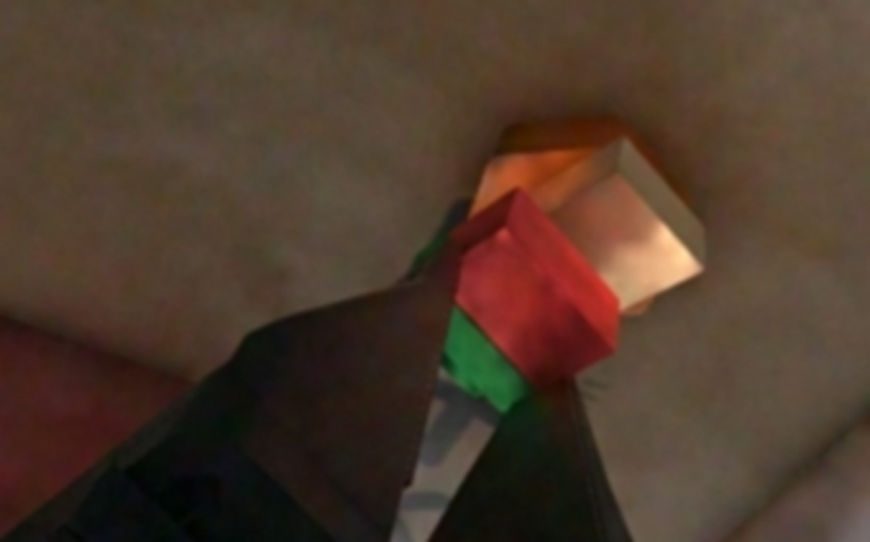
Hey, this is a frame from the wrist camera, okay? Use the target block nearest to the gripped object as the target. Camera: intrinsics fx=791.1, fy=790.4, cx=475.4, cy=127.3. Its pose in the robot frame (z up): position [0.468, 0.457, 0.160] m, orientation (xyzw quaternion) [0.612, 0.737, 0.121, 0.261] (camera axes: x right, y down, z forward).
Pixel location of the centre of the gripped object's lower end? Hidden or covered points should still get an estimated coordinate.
(516, 275)
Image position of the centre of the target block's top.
(551, 281)
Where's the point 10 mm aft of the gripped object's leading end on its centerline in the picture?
(508, 306)
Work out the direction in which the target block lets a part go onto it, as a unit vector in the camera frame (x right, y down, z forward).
[0.24, -0.50, 0.83]
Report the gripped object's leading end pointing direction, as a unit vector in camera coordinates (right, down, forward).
[0.21, -0.41, 0.89]
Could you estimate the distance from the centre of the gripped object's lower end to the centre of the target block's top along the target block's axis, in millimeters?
11
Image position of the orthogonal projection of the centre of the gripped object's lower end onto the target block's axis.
(543, 315)
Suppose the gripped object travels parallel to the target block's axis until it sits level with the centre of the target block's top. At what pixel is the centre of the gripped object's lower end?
(526, 243)
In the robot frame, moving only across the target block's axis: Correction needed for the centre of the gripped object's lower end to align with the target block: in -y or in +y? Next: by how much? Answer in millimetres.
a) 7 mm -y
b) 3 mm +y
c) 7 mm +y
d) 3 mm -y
c
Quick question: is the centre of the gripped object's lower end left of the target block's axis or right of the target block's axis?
left
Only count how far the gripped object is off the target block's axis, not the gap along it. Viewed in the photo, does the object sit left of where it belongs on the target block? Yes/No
Yes
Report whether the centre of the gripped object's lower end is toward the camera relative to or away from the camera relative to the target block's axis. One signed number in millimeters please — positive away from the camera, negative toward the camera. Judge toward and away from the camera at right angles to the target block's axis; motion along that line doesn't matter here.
-8
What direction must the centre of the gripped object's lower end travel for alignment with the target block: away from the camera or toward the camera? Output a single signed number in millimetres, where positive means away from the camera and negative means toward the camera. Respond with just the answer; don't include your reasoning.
8
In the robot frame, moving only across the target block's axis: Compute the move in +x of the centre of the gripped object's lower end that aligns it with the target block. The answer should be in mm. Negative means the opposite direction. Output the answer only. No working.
9
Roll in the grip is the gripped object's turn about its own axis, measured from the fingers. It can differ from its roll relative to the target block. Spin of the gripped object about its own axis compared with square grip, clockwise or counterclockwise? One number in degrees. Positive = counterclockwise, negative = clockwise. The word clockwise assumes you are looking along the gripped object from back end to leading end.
0
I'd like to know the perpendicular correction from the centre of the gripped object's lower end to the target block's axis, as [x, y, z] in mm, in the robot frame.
[8.6, 6.9, 0.0]
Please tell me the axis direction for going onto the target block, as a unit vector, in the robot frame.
[0.00, 0.00, -1.00]
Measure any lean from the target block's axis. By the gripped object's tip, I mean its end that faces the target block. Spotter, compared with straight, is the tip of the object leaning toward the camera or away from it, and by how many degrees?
Away from the camera, 6°
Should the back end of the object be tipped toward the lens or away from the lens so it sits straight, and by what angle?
Away from the lens, 6°
